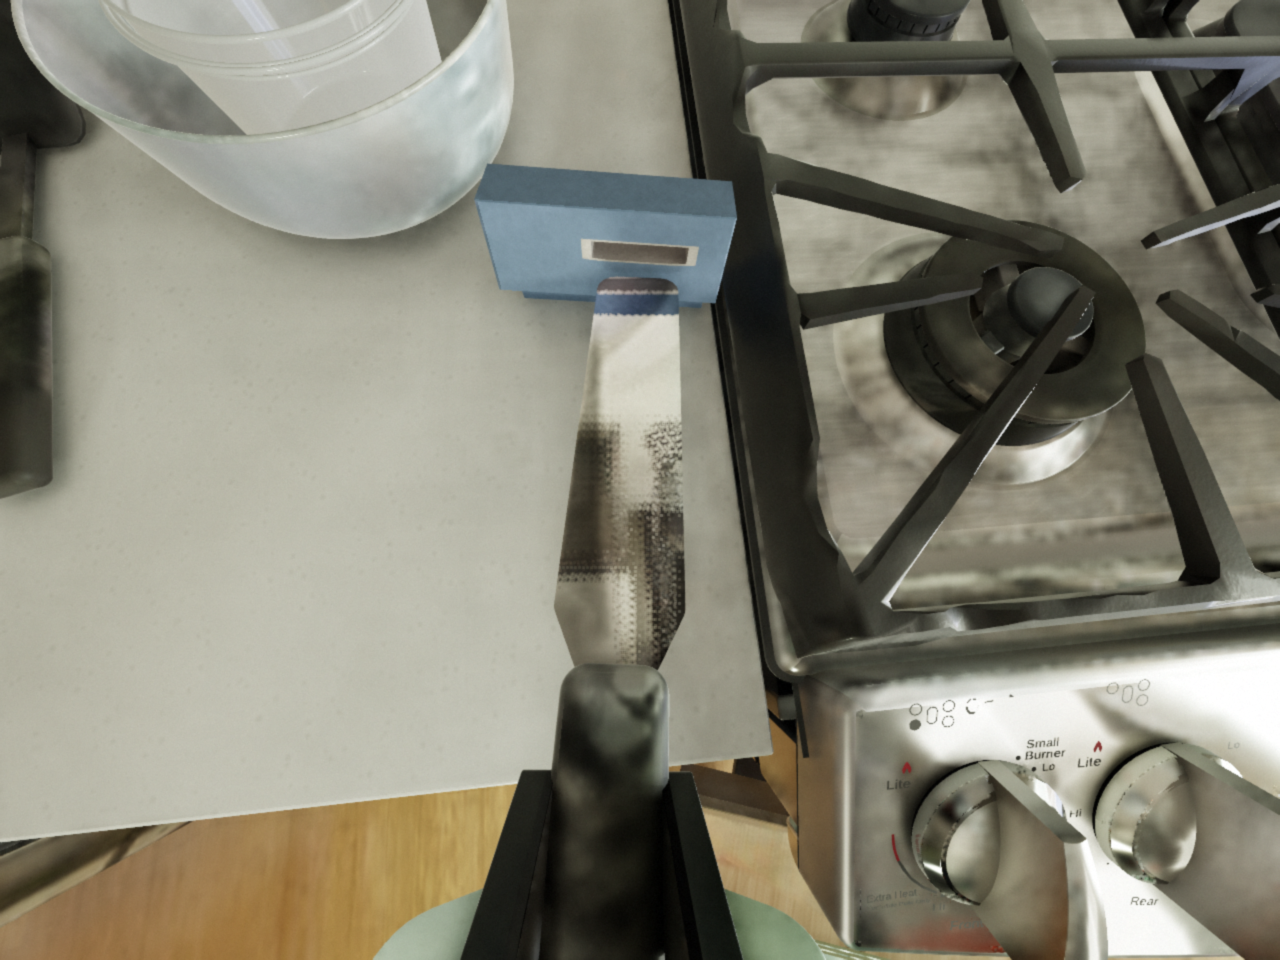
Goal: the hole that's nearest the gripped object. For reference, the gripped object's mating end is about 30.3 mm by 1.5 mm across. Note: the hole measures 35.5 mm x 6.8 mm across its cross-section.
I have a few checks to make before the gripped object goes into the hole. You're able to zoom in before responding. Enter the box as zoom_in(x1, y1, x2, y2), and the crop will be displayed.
zoom_in(480, 210, 820, 550)
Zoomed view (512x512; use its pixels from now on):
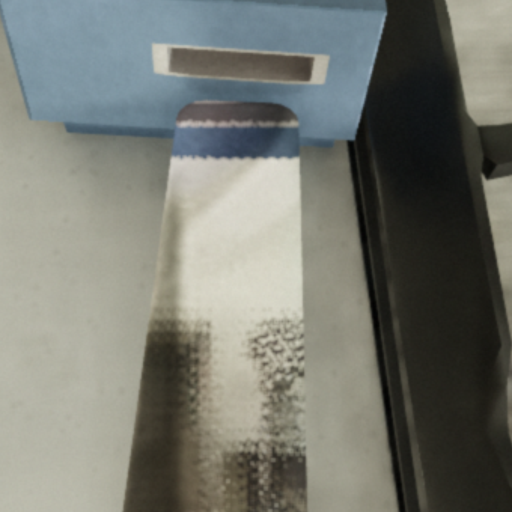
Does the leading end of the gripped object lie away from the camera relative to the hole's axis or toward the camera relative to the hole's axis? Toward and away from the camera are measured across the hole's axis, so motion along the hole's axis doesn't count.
away
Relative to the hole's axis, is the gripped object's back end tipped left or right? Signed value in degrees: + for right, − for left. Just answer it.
0
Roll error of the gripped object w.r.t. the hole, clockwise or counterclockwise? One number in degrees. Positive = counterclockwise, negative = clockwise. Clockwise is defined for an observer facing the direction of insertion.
2
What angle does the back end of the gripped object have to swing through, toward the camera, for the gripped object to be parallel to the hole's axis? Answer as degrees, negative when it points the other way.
1
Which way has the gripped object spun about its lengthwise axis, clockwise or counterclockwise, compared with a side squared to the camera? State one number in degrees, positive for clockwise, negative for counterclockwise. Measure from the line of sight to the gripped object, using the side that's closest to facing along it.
-2
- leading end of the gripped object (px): [238, 103]
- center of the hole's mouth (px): [240, 65]
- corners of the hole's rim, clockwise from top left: [166, 47], [314, 57], [310, 82], [168, 73]
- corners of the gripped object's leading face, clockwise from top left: [190, 99], [287, 103], [286, 107], [190, 103]
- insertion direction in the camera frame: [0.03, -0.88, 0.47]
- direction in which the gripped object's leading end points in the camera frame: [0.04, -0.89, 0.45]
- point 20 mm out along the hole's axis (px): [238, 120]
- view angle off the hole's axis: 34°
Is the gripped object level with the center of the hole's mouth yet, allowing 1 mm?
no
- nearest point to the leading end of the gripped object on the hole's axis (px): [239, 76]
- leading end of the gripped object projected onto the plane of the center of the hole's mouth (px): [239, 92]
